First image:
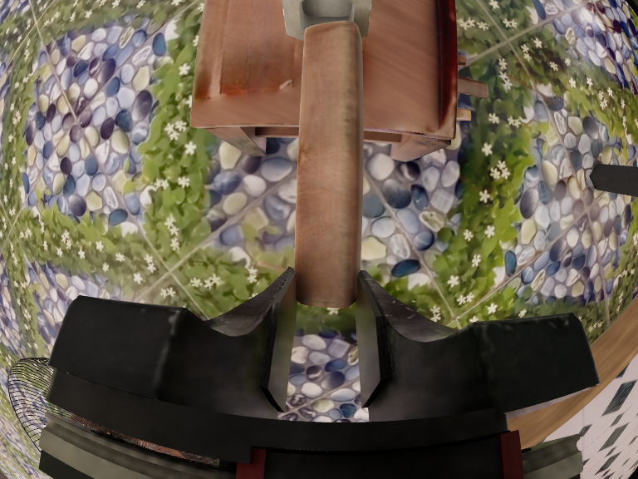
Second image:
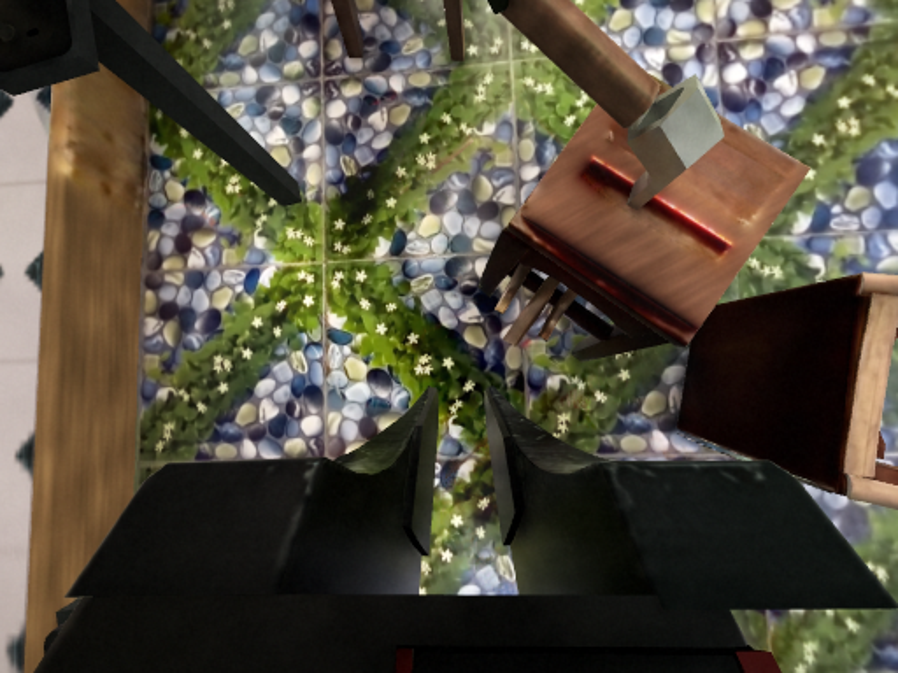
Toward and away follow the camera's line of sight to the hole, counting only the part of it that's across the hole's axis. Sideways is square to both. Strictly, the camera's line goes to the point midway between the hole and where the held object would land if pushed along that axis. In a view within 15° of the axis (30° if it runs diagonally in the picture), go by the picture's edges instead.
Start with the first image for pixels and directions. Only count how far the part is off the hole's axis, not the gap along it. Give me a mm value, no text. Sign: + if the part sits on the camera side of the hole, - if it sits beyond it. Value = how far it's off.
-6.1
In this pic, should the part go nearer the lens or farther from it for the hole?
Nearer
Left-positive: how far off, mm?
-4.3 mm
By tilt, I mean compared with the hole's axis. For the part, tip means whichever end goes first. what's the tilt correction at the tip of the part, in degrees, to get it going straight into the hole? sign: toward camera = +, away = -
-13°
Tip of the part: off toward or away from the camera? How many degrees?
Toward, 13°
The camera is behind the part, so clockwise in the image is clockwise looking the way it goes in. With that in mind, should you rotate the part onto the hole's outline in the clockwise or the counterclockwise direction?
Rotate it in the clockwise direction.
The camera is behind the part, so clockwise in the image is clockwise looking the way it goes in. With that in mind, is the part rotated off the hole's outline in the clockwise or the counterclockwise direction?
It's rotated off in the counterclockwise direction.
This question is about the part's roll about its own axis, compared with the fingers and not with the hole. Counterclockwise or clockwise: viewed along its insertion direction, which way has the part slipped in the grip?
It has slipped counterclockwise in the grip.
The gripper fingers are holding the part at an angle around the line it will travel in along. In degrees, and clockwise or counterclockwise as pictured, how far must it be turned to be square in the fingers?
15 degrees, clockwise
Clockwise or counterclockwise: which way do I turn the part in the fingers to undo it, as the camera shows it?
clockwise
